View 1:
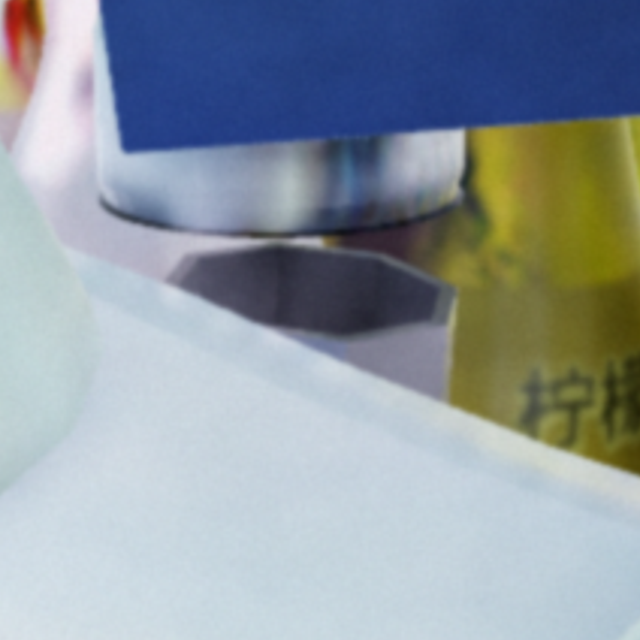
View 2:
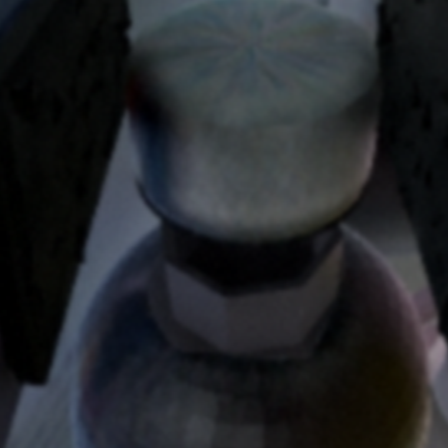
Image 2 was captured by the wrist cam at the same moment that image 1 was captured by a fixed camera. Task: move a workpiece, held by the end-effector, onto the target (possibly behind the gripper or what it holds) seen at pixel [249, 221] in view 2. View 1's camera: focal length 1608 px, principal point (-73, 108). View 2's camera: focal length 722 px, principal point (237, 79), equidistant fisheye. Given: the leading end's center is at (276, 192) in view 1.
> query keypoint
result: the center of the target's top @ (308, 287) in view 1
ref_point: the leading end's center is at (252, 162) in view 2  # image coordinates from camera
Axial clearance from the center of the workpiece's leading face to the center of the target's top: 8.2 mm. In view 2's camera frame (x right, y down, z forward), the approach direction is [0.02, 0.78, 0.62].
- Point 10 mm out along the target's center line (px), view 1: (314, 179)
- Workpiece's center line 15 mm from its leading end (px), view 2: (252, 68)
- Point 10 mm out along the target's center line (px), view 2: (248, 171)
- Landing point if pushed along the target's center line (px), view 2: (252, 202)
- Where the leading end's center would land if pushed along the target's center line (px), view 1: (271, 278)

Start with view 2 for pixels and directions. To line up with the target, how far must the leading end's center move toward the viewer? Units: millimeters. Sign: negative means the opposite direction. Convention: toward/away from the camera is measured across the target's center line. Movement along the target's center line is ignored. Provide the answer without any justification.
+3.6

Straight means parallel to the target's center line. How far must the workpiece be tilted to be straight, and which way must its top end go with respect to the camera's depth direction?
5 degrees, top end toward the camera

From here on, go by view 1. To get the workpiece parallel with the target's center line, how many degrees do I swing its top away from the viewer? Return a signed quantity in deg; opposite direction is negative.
-2

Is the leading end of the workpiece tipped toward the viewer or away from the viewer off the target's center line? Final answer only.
Toward

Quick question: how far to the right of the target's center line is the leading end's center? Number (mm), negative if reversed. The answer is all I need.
-3.3

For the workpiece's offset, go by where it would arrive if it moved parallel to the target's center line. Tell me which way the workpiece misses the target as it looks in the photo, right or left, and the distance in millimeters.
Left, 3.3 millimeters
